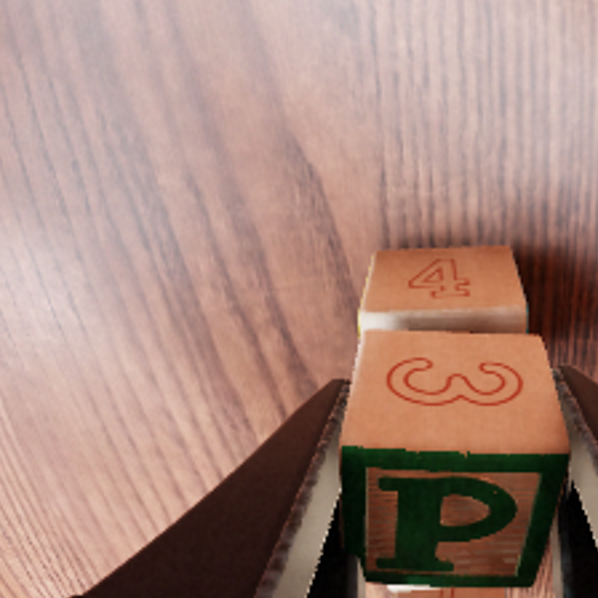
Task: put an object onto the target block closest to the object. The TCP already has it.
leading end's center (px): [446, 401]
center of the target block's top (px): [445, 383]
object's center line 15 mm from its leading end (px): [447, 459]
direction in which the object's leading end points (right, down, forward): [0.10, -0.36, 0.93]
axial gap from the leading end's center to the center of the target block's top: 0.51 cm
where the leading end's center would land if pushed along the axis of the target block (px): [446, 385]
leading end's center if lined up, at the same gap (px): [445, 399]
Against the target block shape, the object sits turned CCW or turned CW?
CW
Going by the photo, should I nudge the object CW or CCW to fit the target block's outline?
Nudge it 5° CCW.
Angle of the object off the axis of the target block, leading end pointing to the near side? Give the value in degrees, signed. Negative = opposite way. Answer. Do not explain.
+1
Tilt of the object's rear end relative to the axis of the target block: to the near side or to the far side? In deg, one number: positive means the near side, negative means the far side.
-1
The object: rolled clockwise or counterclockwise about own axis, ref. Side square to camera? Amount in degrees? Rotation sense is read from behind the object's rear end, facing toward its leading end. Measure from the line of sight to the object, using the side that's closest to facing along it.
5 deg clockwise
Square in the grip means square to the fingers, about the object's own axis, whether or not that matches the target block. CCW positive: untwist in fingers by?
+6°
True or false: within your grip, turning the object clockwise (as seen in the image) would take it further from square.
True
